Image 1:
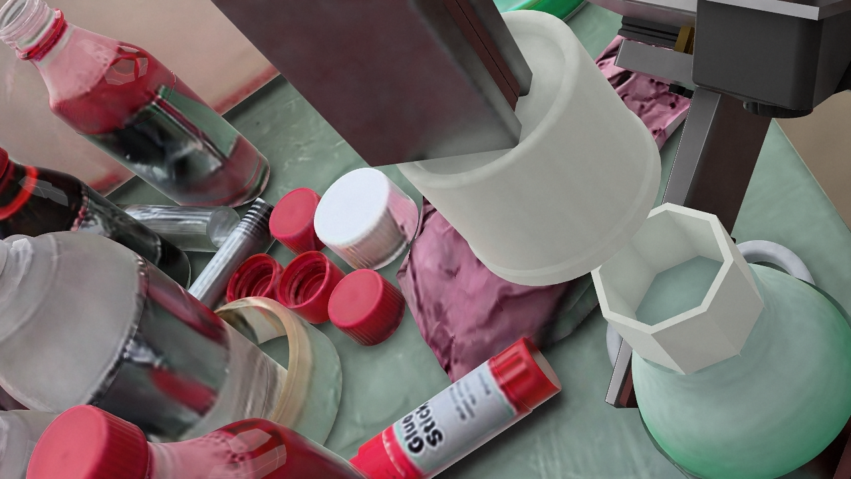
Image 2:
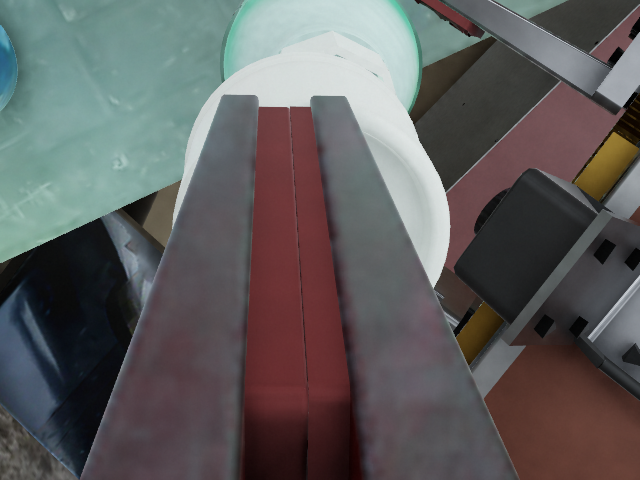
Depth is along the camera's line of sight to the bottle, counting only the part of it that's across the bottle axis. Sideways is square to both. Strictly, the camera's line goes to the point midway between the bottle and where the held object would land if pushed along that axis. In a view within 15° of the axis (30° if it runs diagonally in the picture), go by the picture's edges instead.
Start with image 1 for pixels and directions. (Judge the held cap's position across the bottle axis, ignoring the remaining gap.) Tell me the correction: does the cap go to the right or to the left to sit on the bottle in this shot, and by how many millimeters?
To the right, 5 millimeters

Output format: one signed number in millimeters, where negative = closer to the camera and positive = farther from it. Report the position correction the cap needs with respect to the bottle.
3
